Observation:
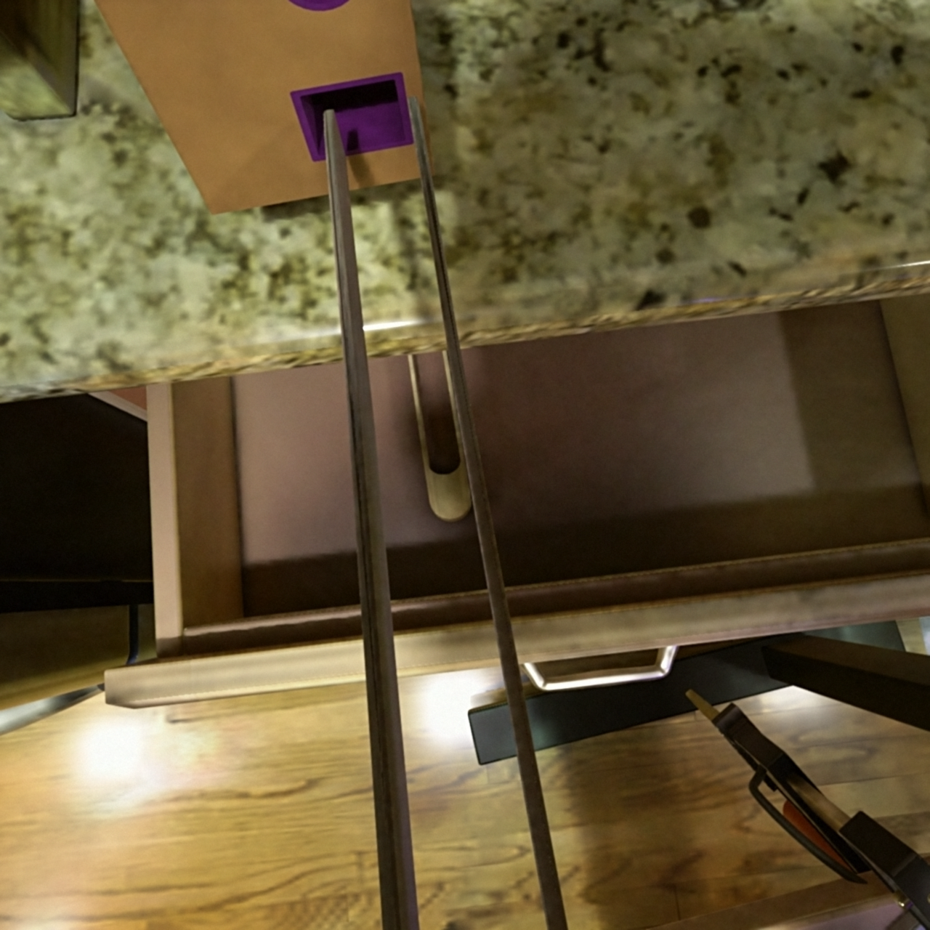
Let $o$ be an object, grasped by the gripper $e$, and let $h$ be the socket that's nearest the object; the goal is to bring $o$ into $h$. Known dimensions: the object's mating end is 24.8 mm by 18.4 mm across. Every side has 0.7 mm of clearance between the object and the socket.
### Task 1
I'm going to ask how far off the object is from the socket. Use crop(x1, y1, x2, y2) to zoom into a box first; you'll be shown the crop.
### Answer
crop(100, 0, 530, 430)
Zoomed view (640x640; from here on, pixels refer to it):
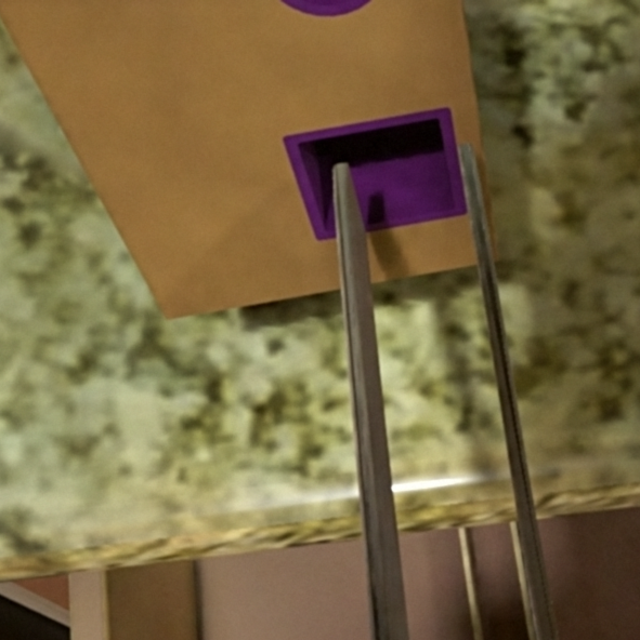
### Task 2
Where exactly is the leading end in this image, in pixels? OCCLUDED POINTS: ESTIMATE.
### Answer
(410, 191)
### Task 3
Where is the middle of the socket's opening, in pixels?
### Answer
(379, 177)
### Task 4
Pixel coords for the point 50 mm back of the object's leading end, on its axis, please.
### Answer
(435, 388)
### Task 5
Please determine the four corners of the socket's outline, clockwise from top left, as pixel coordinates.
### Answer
(296, 143), (439, 117), (455, 209), (325, 232)
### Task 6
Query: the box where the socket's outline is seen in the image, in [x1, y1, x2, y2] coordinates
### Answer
[296, 117, 455, 232]
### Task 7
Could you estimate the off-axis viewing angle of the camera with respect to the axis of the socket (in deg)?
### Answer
38°
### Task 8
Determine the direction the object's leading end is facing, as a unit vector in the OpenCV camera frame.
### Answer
[-0.14, -0.86, 0.48]
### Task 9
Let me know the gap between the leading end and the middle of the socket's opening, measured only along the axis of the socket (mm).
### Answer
10 mm
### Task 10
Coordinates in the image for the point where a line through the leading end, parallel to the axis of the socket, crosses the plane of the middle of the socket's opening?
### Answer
(404, 154)
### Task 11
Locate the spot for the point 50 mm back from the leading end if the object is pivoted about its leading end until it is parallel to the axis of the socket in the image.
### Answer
(444, 405)
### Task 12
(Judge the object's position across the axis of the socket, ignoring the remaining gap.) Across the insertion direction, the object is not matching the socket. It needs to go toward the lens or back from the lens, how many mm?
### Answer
Back from the lens, 4 mm.
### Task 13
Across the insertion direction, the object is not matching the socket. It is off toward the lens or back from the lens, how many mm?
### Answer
Toward the lens, 4 mm.
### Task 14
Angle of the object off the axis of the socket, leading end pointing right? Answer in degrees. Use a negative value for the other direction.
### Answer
1
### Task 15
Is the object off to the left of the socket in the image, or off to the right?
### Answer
It's off to the right.
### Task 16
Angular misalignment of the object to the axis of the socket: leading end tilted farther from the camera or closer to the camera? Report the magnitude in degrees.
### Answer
Farther, 4°
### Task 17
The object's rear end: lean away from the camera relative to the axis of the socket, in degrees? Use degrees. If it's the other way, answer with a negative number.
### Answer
-4
